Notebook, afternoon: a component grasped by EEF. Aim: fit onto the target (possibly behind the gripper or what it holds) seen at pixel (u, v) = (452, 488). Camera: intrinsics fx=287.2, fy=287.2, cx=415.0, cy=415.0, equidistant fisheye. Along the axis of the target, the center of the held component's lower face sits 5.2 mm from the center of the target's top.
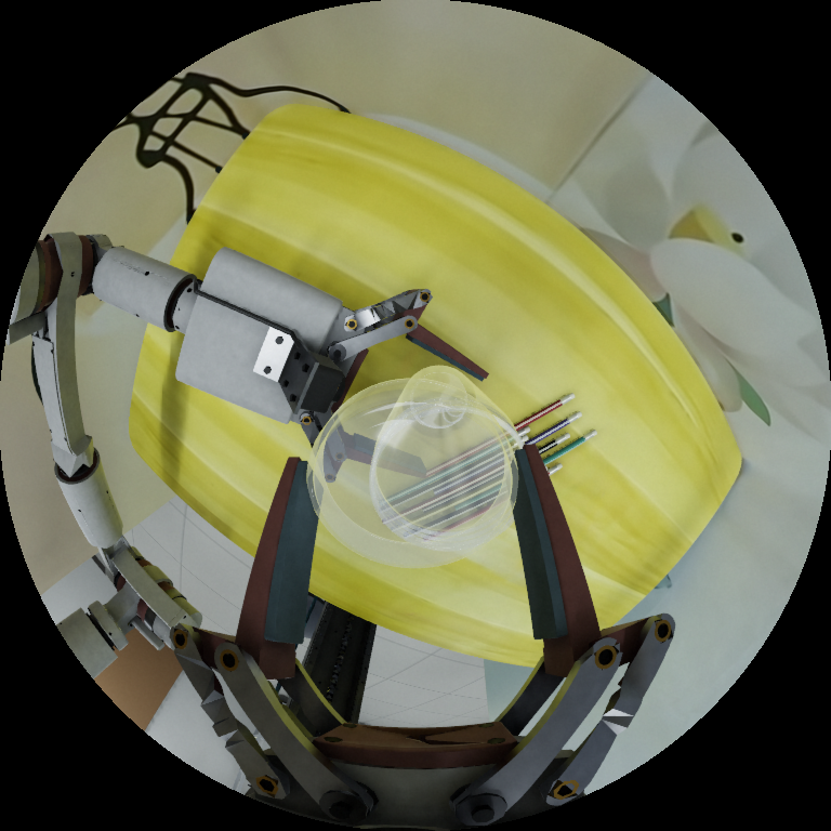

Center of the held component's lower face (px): [412, 475]
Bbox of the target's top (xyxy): [368, 406, 531, 552]
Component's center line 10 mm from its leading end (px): [411, 490]
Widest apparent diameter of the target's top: 164 px
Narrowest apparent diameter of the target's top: 143 px
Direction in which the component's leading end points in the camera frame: [0.03, -0.32, 0.95]
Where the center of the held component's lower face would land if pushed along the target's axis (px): [413, 469]
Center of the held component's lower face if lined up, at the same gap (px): [452, 495]
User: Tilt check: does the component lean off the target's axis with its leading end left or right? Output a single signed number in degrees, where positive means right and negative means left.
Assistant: -1.0
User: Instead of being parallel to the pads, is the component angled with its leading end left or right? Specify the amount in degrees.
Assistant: 0.8° right
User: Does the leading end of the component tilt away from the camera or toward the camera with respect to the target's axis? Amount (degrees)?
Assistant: 5.1° toward
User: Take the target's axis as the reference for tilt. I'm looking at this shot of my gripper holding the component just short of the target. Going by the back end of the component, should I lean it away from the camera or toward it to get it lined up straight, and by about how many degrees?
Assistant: Toward the camera, 5.1°
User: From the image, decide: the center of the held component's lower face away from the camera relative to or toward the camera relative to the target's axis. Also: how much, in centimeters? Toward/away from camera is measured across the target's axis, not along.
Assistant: 0.88 cm toward
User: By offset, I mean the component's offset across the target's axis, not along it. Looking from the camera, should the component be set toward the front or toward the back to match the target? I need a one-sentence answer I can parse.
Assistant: It should be set toward the back.
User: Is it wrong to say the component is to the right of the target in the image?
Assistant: Yes
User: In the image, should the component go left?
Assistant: No
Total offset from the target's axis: 1.72 cm
